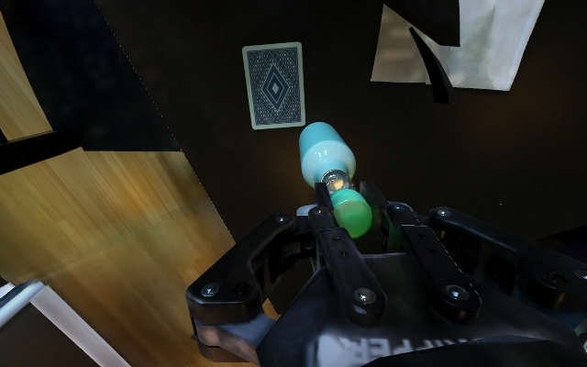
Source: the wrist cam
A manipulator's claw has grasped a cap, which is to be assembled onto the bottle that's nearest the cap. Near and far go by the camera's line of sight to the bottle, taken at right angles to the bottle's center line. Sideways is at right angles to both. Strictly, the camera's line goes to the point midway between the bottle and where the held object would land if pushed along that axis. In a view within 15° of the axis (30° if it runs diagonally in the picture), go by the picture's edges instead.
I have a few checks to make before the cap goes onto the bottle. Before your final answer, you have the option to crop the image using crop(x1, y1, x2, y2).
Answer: crop(320, 150, 420, 250)
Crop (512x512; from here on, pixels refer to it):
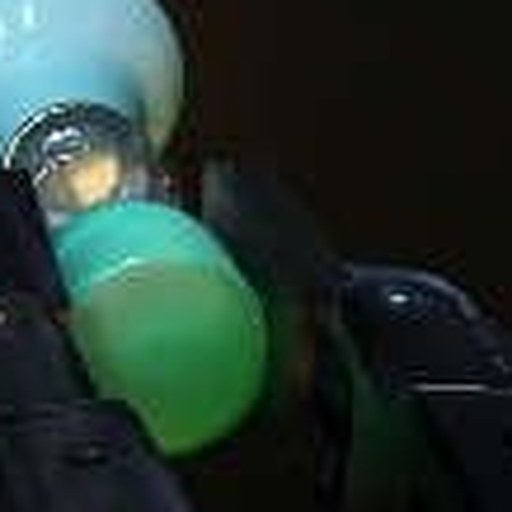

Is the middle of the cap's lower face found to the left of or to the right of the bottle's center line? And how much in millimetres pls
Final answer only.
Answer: right, 0.2 mm

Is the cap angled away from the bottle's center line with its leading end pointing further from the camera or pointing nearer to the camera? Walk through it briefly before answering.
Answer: If it were straight, the cap would be seen about 31° from end-on
It's seen about 22° from end-on
Its rear end leans 31 - 22 = 9° nearer to the camera, so its leading end points further from the camera
Answer: further

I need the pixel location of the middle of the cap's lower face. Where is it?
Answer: (125, 298)

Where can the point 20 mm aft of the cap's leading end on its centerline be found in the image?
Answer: (161, 357)

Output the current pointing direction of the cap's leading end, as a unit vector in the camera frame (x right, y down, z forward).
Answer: [0.00, -0.23, 0.97]

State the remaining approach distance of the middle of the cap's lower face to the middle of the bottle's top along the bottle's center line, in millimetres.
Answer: 4.1 mm

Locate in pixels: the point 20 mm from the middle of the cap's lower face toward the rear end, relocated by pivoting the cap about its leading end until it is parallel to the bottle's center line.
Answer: (160, 385)

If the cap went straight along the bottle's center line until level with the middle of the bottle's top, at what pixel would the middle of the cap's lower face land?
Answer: (119, 282)

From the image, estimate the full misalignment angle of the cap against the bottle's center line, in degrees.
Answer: 10 deg
